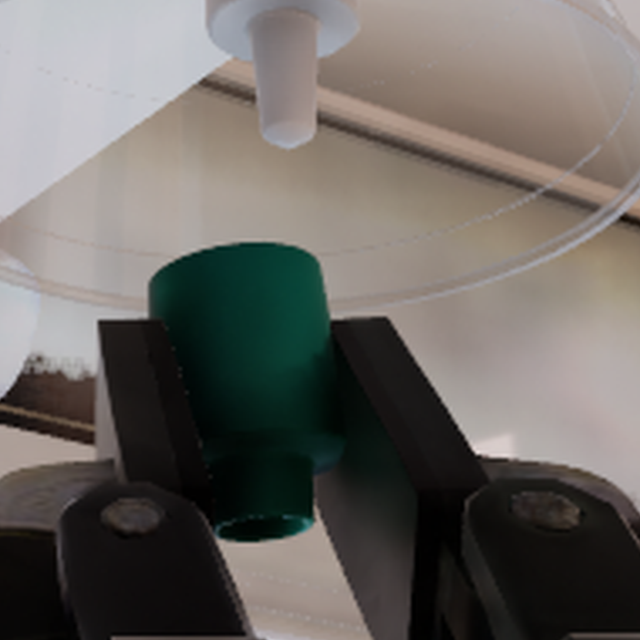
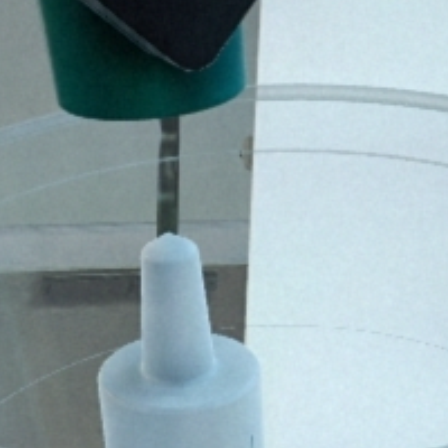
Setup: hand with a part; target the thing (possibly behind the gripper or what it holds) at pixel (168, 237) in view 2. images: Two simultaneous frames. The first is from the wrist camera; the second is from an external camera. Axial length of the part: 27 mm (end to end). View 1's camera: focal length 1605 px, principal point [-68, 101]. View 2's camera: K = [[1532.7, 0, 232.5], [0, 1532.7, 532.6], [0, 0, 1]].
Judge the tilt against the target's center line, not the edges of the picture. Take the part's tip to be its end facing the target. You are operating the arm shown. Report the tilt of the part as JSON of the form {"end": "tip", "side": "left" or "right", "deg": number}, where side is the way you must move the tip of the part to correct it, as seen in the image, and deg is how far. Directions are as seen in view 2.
{"end": "tip", "side": "left", "deg": 3}
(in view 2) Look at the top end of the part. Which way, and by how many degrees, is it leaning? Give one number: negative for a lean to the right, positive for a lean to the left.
+3°
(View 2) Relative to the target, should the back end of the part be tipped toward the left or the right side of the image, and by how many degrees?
Toward the right side, 3 degrees
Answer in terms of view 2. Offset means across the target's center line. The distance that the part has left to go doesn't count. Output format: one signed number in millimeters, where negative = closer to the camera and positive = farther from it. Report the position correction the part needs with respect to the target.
8.0
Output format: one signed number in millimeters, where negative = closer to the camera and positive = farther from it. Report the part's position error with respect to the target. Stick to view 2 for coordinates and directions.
-8.0
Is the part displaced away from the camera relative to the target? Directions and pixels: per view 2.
No
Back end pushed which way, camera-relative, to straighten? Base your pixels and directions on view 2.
Toward the camera.
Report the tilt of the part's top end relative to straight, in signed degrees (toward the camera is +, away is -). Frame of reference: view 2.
-3°
